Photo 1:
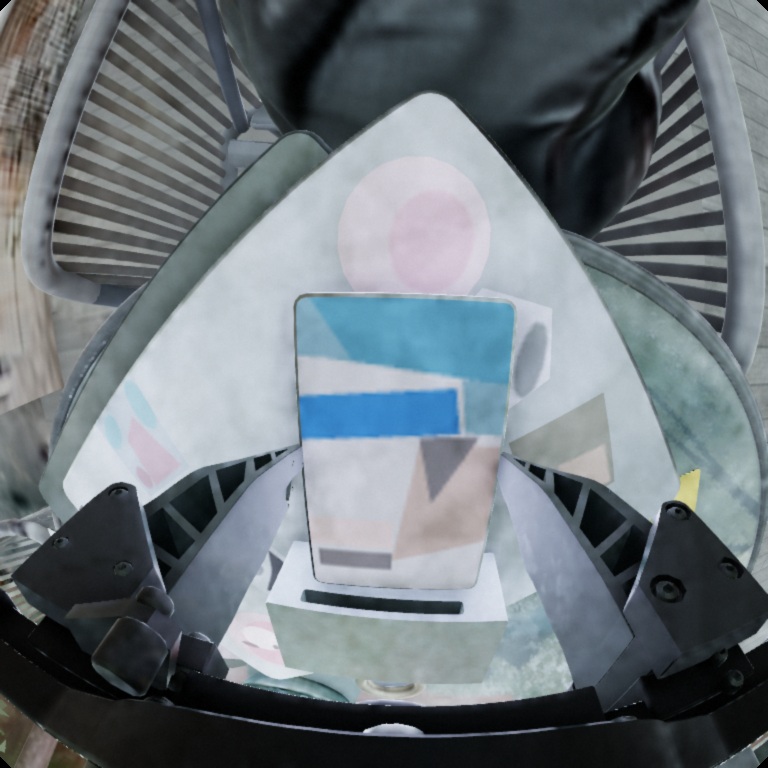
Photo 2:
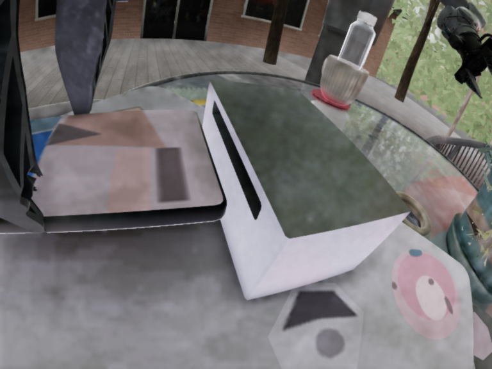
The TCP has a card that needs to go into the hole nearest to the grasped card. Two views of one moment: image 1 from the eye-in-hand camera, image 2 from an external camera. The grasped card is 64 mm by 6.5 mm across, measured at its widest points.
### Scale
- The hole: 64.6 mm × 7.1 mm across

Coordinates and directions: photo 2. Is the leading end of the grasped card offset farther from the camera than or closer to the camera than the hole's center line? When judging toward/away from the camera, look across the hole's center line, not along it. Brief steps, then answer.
Photo 2: leading end at [208, 151], hole at [229, 145]
Photo 1: leading end at [394, 584], hole at [381, 604]
Let g be the gap along the axis, d the offset away from photo 2's camera, and s the offset downward in photo 2
s ≈ 2.3 mm
In photo 2 it looks 8.3 mm out along the axis: 0.95 g + 0.31 d = 8.3
In photo 1 it looks 5.0 mm across the axis (right is positive): 0.85 d - 0.52 s = 5.0
Solving: g = 6.4 mm, d = 7.3 mm
Final answer: Farther

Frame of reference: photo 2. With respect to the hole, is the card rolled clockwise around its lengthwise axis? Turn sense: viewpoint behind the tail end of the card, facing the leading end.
No

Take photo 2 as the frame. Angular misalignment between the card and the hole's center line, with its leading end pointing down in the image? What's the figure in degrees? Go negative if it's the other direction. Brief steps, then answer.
Leading end at [208, 151]
50 mm back along its center line: [79, 157]
If it were straight, that would be at [79, 155]
The difference has a component of 2.0 px down in the image
At about 2.71 px/mm, that's 2.0 / 2.71 = 0.7 mm
Its tail end leans asin(0.7 / 50) = 1° that way, so its leading end points up in the image
Final answer: -1

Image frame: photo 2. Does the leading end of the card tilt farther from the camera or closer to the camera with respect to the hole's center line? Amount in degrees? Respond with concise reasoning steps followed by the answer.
If it were straight, the card would be seen about 77° from end-on
It's seen about 78° from end-on
Its tail end leans 78 - 77 = 1° farther from the camera, so its leading end points closer to the camera
Final answer: Closer, 1°

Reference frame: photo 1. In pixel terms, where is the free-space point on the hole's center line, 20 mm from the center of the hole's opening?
[382, 570]

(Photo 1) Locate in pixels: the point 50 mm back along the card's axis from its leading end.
[399, 477]

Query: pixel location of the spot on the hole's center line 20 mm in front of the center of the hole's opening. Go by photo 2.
[174, 145]

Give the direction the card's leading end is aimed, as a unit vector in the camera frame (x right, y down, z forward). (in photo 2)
[0.93, -0.06, 0.36]

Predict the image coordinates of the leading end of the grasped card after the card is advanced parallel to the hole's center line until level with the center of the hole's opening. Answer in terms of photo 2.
[223, 151]

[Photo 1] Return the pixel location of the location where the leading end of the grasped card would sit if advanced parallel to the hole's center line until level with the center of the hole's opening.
[394, 594]

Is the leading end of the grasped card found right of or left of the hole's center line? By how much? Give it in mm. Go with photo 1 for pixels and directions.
Right, 4.8 mm

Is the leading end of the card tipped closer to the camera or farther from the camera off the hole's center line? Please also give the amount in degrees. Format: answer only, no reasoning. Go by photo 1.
Closer, 1°

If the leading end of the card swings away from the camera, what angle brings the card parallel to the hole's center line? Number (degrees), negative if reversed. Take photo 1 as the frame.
1
